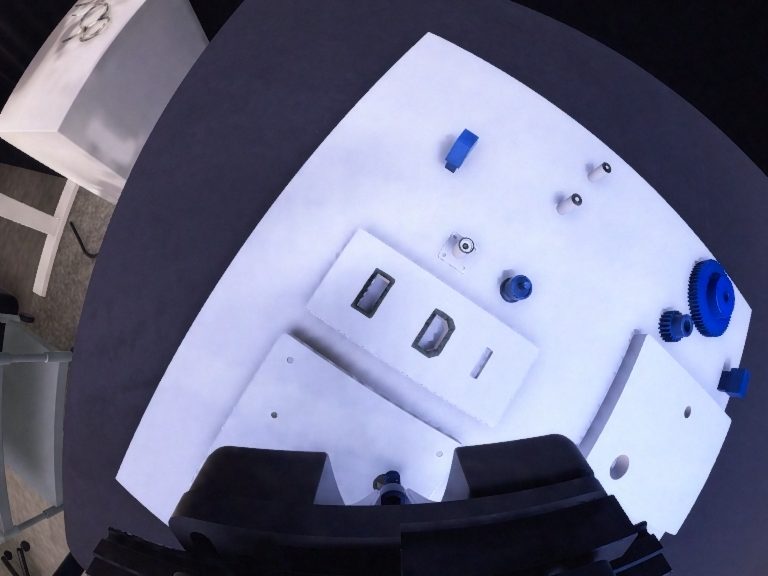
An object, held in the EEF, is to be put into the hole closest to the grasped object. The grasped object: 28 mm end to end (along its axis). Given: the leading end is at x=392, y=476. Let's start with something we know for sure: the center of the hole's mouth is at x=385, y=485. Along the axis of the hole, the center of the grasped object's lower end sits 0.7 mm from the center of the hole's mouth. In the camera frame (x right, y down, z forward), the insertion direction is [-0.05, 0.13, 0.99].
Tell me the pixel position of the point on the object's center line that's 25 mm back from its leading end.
x=393, y=499

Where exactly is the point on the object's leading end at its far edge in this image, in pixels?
x=393, y=483

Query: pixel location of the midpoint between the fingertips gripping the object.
x=391, y=496

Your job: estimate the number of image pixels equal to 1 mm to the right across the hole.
1.9

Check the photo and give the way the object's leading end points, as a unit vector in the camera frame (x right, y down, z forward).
[0.01, 0.11, 0.99]

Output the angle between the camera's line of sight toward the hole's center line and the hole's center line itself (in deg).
25°

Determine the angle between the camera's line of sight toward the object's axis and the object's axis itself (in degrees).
25°

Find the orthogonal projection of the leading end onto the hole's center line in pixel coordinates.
x=385, y=485

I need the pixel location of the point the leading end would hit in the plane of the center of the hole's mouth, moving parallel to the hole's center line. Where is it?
x=392, y=476

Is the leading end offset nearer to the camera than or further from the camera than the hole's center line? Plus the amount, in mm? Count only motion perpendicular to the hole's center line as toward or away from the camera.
nearer, 4.6 mm

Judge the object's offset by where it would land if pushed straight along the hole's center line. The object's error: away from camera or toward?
Toward the camera.

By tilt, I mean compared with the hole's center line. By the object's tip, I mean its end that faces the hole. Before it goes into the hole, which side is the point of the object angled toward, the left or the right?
It's angled toward the right.

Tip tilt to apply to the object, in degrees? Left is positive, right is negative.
+4°
